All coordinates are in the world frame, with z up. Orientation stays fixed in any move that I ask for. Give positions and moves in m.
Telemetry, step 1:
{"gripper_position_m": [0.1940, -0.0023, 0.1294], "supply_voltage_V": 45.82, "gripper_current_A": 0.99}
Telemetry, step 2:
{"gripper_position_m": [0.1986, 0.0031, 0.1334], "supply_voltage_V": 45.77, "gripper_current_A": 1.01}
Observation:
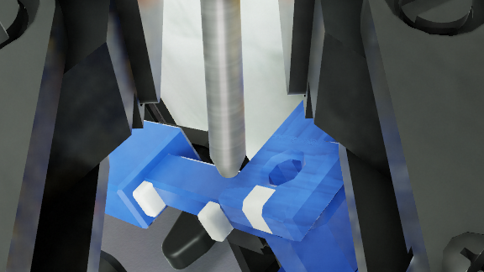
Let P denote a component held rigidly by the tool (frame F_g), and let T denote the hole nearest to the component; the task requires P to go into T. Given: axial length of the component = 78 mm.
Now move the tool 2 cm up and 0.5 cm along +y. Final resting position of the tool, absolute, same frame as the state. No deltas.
[0.1986, 0.0081, 0.1534]
